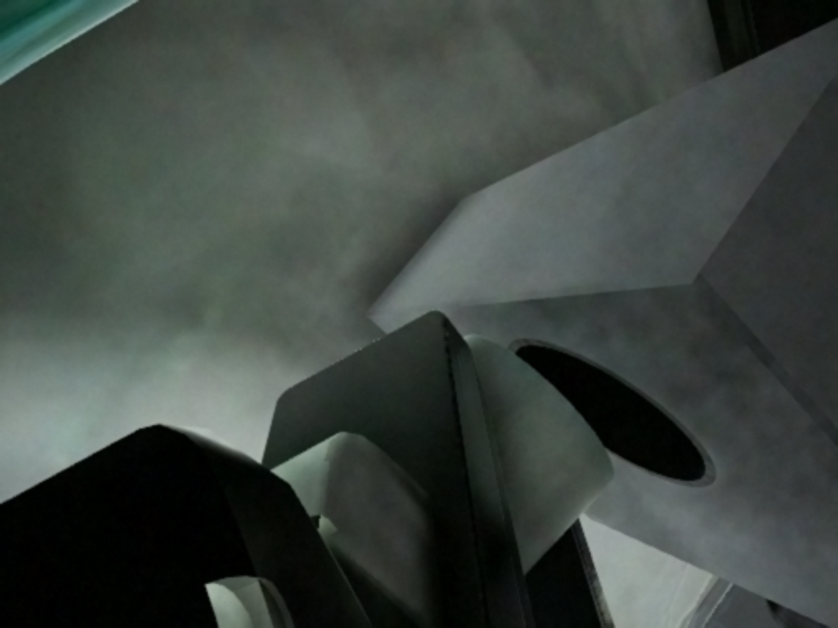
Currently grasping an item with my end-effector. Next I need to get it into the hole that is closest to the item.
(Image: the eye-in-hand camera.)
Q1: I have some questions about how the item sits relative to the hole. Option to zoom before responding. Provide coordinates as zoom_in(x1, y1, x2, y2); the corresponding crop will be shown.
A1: zoom_in(318, 108, 838, 628)
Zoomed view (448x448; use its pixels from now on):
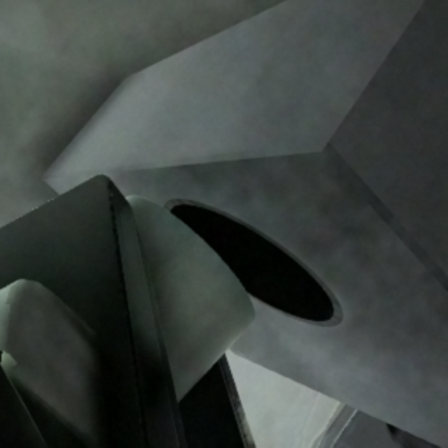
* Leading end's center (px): (186, 258)
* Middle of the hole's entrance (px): (245, 263)
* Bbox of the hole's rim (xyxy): [170, 204, 333, 320]
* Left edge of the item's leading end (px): (125, 201)
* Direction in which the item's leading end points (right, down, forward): [0.72, -0.65, 0.23]
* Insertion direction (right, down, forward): [0.61, -0.75, 0.25]
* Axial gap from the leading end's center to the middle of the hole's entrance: 0.0043 m
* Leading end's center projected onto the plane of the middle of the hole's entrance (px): (204, 233)
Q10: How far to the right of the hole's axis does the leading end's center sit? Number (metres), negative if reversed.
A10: -0.0066
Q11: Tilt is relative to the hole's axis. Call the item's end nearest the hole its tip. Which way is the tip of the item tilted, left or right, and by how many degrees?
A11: Right, 8 degrees
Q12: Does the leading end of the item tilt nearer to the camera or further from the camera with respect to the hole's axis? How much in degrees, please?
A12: Further, 1°
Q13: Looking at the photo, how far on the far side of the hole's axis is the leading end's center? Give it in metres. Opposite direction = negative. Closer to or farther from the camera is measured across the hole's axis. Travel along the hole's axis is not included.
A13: -0.0008
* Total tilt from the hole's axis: 8°
